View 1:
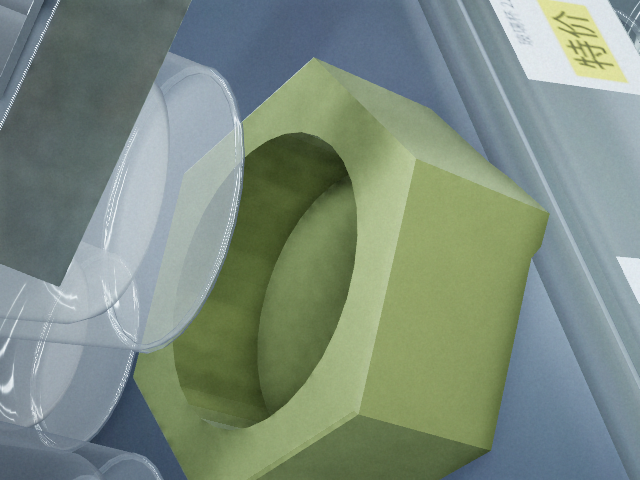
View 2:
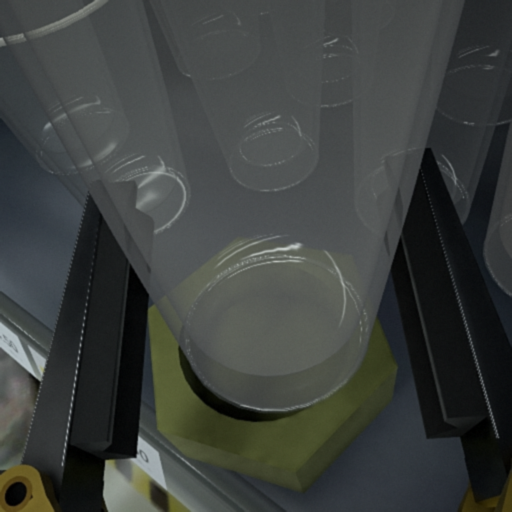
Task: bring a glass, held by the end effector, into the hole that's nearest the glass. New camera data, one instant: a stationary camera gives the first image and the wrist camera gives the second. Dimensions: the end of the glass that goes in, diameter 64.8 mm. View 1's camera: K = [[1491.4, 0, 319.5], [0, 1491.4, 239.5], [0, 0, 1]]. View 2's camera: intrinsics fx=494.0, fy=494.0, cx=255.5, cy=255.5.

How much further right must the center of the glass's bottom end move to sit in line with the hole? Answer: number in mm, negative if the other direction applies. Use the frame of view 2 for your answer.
-5.6
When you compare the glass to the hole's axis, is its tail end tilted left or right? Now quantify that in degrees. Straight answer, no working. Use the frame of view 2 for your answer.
5° right
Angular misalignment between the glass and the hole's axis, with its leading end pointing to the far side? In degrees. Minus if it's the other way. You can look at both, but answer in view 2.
-4
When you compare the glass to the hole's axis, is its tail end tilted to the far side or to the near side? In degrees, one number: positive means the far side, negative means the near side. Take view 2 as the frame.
+4
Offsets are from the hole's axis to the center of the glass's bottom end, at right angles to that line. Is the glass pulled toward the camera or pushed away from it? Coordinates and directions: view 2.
pulled
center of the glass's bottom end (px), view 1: (175, 210)
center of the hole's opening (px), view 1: (258, 278)
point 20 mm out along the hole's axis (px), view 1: (181, 253)
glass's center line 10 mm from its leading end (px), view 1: (132, 199)
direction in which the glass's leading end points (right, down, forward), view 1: [0.83, 0.21, 0.51]
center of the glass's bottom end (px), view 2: (275, 327)
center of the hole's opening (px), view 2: (262, 334)
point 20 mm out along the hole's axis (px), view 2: (253, 309)
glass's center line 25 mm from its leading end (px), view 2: (270, 282)
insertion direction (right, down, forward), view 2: [0.16, 0.58, 0.80]
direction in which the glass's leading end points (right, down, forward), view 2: [0.10, 0.65, 0.76]
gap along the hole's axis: 20.5 mm
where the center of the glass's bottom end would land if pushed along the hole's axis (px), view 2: (282, 352)
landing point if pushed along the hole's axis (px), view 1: (253, 236)
